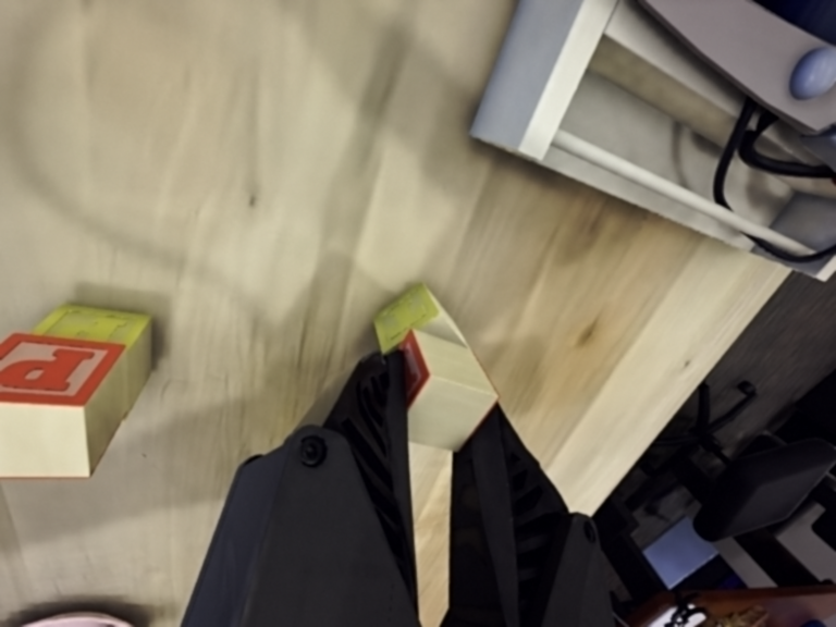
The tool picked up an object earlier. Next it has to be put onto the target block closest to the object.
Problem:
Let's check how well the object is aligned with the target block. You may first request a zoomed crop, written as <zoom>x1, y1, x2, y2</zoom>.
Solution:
<zoom>300, 260, 520, 480</zoom>
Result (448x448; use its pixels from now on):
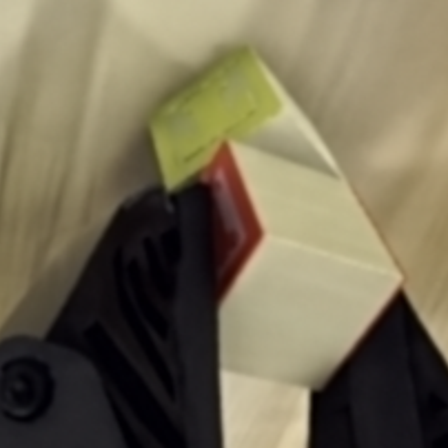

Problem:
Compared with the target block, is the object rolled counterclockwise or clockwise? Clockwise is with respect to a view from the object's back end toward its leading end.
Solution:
Counterclockwise

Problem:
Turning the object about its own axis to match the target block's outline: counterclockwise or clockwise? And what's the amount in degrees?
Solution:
Clockwise, 26°

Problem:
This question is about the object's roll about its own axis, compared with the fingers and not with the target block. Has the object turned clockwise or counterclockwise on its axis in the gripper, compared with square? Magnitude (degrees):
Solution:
Counterclockwise, 8°

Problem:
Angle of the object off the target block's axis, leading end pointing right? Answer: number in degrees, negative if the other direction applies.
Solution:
1

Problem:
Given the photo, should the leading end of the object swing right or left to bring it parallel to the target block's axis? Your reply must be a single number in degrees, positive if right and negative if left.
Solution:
-1

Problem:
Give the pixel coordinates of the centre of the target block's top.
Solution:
(264, 192)

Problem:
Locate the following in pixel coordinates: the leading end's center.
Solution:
(254, 216)

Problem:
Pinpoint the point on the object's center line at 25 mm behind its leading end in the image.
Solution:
(288, 304)

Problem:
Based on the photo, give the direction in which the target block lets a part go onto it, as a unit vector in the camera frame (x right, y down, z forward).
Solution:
[-0.24, -0.51, 0.83]

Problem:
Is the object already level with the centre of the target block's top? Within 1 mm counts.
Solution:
No

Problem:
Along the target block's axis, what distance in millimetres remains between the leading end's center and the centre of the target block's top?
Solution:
6.0 mm

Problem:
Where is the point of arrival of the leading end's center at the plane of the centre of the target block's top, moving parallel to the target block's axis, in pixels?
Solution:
(247, 198)
